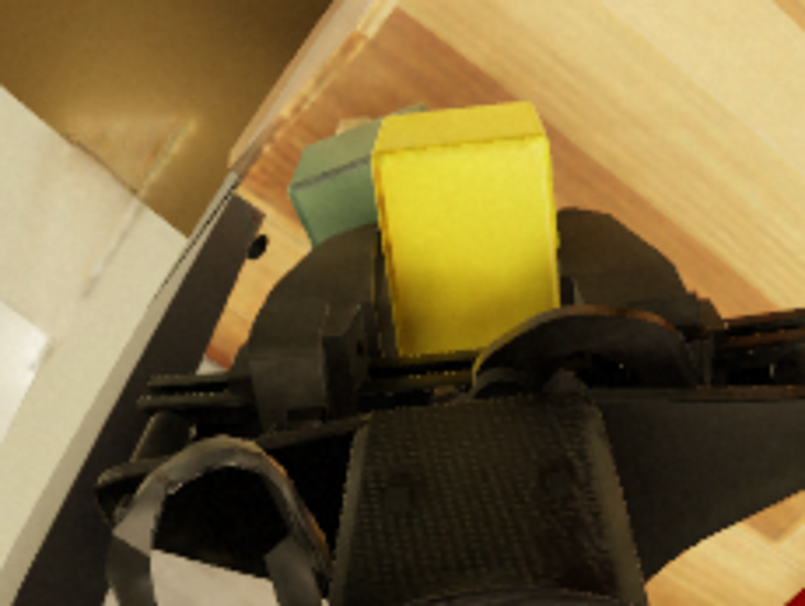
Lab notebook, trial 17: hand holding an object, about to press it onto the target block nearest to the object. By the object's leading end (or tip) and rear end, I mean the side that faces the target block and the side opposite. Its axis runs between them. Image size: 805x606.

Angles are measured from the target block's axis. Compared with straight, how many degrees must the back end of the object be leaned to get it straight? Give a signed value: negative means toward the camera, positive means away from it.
+3.1°
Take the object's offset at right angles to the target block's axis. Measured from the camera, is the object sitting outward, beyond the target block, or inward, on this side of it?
Outward
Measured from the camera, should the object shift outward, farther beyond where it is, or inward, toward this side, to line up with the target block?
Inward
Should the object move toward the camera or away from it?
toward
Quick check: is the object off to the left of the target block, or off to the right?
It's off to the right.
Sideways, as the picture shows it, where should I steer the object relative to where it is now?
Further left
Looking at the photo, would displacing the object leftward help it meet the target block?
Yes
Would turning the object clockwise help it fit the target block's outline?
No.
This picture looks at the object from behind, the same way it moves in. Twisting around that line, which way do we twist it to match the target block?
Counterclockwise.
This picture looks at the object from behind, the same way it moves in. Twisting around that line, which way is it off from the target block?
Clockwise.
